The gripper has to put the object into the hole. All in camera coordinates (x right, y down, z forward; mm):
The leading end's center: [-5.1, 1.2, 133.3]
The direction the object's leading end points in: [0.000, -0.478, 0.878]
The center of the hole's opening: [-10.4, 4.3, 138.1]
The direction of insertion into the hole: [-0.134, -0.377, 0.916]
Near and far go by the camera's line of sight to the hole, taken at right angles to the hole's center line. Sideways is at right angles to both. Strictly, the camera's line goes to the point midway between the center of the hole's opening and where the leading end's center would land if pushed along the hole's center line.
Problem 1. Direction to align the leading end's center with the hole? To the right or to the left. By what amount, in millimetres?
5.5 mm left
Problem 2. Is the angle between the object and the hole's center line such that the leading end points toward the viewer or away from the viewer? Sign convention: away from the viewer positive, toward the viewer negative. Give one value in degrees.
-4.9
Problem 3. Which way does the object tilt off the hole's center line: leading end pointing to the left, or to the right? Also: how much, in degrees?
8.6° right
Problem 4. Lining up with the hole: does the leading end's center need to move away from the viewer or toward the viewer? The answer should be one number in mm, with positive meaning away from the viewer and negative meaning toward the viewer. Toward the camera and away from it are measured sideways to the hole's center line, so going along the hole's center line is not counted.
+3.8
